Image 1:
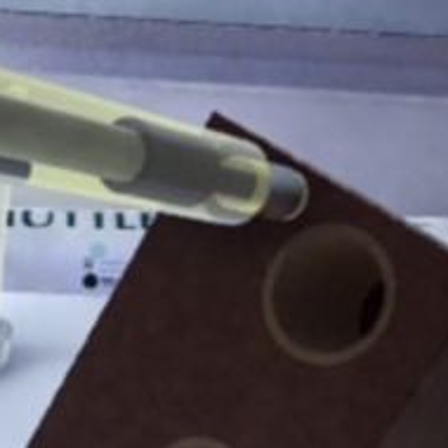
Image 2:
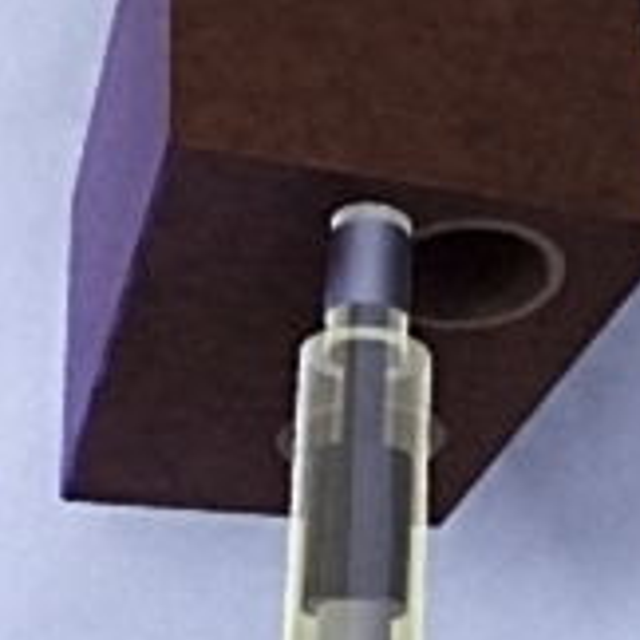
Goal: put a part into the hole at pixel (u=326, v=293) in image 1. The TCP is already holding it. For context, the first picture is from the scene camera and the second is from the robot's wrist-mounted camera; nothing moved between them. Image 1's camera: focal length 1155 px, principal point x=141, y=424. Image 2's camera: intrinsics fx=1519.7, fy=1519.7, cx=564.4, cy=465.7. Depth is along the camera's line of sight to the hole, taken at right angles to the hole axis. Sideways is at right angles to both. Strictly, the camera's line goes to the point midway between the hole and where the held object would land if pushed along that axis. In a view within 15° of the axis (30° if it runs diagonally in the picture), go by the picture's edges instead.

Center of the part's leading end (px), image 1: x=286, y=195
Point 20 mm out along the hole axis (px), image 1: x=252, y=269
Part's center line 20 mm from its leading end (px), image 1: x=189, y=171
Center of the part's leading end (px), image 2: x=371, y=223
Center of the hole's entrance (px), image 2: x=466, y=277
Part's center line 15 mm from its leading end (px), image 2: x=363, y=400
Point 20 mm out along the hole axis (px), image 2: x=486, y=490
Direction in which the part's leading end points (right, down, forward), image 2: [-0.01, -0.93, 0.36]
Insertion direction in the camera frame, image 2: [-0.11, -0.90, 0.43]
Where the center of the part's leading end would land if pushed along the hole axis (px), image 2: x=370, y=208
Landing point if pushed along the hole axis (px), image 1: x=290, y=197
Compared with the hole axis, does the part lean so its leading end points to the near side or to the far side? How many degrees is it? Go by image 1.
4 degrees to the near side
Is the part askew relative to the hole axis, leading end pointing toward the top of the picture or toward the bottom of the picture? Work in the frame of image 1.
Up
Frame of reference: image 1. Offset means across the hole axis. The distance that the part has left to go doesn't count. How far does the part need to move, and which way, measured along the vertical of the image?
9 mm toward the bottom
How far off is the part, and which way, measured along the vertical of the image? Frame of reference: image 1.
9 mm toward the top
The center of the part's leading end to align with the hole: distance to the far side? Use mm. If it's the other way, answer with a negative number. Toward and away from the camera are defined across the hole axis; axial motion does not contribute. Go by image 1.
-9
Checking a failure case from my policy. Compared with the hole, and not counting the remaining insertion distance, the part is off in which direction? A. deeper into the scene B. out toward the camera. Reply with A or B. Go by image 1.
A
